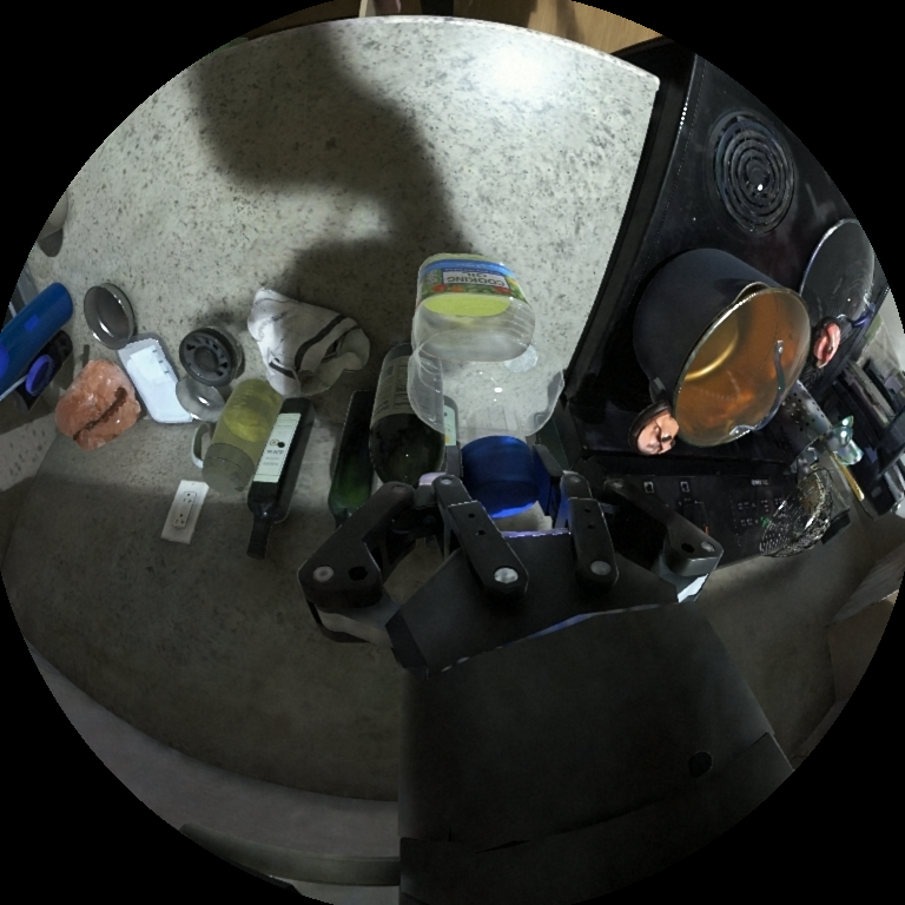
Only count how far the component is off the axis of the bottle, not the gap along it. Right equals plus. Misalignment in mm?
-2.7 mm

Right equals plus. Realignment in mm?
2.7 mm

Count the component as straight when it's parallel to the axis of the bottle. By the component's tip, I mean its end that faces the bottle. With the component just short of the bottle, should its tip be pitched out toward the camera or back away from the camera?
Back away from the camera

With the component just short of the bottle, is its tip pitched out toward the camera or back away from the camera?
Out toward the camera

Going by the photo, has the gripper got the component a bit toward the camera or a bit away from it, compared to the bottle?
A bit toward the camera, 13.5 mm.

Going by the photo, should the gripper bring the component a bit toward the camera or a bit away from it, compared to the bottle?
A bit away from the camera, 13.5 mm.
